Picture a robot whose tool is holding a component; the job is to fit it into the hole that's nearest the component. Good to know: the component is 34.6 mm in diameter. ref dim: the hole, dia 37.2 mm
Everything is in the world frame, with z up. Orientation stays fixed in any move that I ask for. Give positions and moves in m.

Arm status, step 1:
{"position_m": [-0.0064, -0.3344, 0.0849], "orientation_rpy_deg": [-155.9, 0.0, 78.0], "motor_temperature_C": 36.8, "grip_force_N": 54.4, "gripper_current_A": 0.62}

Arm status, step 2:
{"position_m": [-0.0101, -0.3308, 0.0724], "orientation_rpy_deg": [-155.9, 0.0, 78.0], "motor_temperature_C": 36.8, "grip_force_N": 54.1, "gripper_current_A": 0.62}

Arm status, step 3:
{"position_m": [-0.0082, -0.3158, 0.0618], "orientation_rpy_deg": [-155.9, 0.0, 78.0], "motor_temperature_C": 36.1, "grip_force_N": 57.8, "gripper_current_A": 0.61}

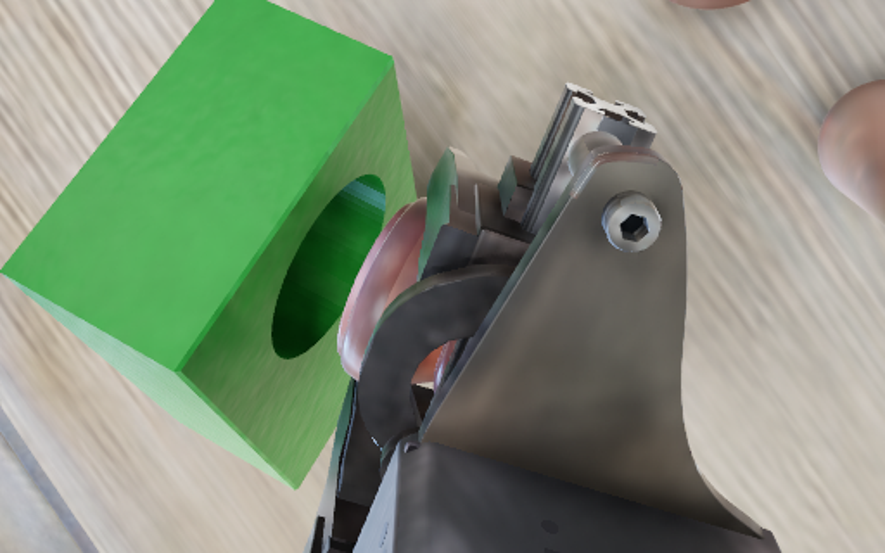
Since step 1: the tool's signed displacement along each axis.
[-0.0018, 0.0186, -0.0231]
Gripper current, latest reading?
0.61 A
